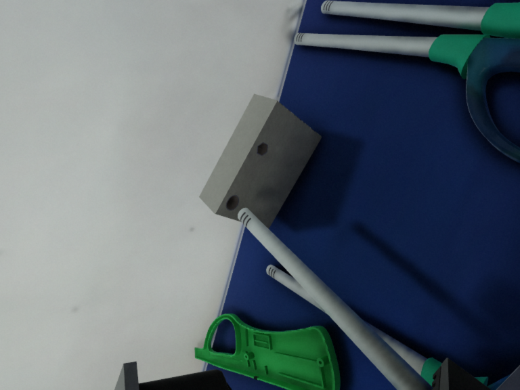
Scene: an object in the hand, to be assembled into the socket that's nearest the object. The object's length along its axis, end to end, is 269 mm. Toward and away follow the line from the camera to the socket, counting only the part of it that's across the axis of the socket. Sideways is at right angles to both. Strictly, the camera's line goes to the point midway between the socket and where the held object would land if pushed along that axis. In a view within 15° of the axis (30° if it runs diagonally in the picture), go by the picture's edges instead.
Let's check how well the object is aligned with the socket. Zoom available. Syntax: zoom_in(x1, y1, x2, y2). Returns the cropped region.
zoom_in(210, 160, 310, 260)
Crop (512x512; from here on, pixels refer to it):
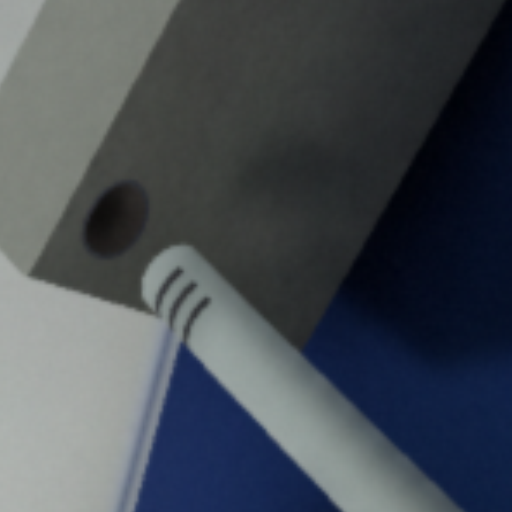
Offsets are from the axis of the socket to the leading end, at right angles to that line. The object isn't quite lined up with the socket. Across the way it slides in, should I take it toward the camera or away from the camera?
away
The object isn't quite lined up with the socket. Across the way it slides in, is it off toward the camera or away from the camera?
toward
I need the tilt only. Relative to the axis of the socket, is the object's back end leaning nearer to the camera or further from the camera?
further
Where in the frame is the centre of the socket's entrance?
(116, 220)
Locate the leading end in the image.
(164, 270)
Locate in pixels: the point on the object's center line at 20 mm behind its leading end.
(278, 377)
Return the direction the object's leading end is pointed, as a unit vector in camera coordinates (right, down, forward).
[-0.59, -0.48, 0.64]
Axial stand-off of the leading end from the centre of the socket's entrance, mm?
17.9 mm
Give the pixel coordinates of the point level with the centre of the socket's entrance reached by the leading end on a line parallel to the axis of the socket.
(87, 198)
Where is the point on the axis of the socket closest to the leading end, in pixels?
(195, 291)
